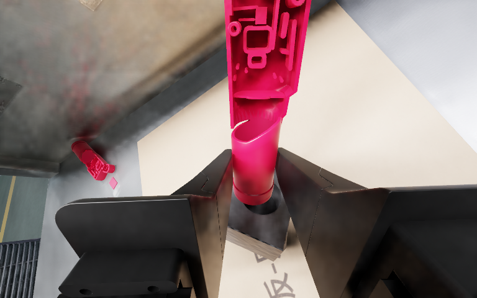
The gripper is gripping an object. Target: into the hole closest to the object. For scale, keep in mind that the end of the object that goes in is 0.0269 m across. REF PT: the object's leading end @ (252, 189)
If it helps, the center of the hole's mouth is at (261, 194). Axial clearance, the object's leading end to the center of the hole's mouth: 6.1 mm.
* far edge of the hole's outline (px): (264, 178)
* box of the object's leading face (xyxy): [233, 176, 272, 205]
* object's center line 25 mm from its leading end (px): (253, 161)
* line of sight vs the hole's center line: 29°
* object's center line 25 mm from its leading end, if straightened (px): (256, 168)
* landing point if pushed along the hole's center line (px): (251, 194)
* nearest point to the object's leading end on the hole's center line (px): (262, 190)
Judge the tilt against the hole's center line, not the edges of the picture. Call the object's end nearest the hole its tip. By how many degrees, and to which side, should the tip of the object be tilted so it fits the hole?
6° to the left
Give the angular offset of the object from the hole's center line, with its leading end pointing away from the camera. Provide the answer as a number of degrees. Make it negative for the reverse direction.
-11
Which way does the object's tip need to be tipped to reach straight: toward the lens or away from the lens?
Away from the lens, by 11°.
